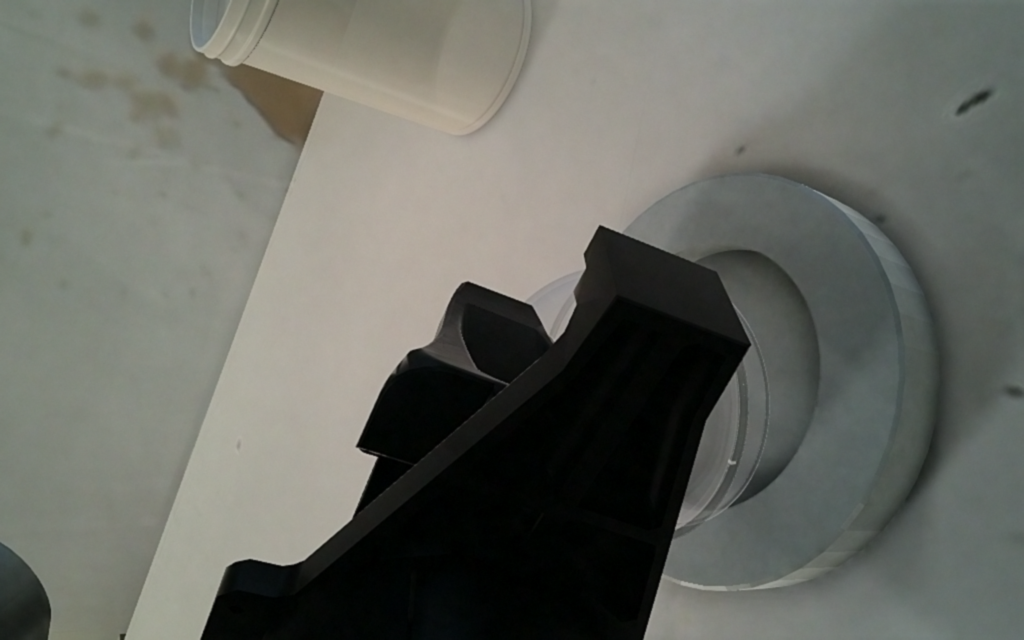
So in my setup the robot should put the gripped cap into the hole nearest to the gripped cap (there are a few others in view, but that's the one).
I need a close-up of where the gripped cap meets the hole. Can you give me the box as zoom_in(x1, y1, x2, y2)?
zoom_in(350, 90, 900, 640)
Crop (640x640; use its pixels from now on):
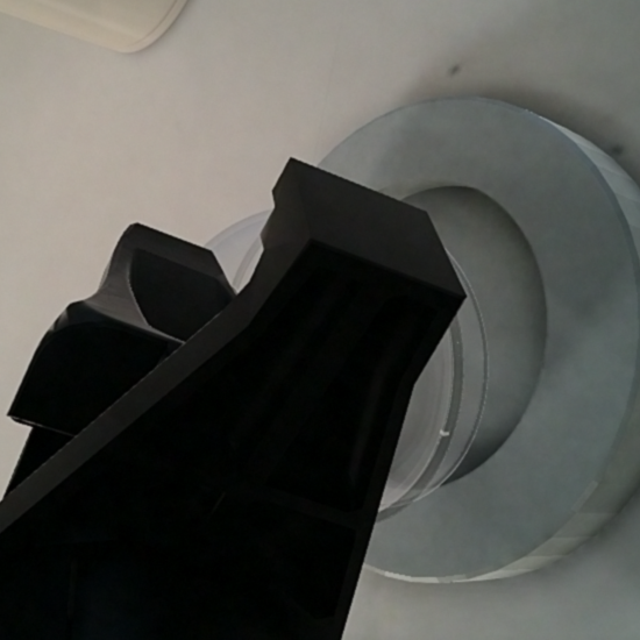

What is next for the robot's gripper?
Swing the gripped cap's tail end 6 degrees toward the top of the picture, pivoting on its leading end. Move the gripped cap 9.7 mm toward the top of the picture and 7.1 mm to the near side. Then push it straight in.
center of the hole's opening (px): [403, 329]
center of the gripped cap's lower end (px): [363, 358]
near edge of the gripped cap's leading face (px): [489, 382]
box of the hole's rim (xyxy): [294, 177, 547, 488]
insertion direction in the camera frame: [0.79, 0.16, 0.59]
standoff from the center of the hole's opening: 6.0 mm
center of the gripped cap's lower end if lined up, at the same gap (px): [389, 327]
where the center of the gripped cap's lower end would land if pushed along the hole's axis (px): [378, 361]
